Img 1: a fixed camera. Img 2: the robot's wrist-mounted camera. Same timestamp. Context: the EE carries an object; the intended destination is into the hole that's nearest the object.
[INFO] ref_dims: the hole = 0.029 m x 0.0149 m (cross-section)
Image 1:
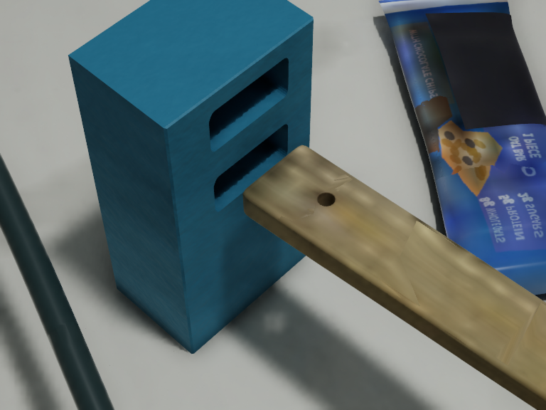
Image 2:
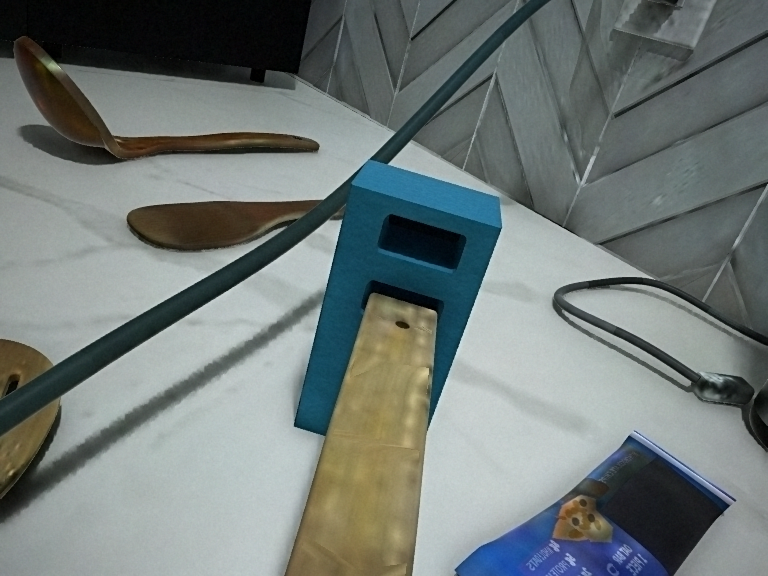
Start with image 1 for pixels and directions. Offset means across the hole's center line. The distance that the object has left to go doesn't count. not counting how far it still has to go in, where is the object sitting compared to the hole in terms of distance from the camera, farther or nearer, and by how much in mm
nearer, 2 mm
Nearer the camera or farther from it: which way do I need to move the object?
Farther from it.
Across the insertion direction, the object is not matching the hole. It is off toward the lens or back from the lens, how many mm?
Toward the lens, 2 mm.
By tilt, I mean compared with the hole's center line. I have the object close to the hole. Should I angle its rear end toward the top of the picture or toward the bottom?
Bottom
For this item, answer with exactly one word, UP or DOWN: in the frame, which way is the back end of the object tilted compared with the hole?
UP
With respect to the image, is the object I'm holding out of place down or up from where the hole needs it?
up
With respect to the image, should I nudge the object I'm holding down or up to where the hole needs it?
down
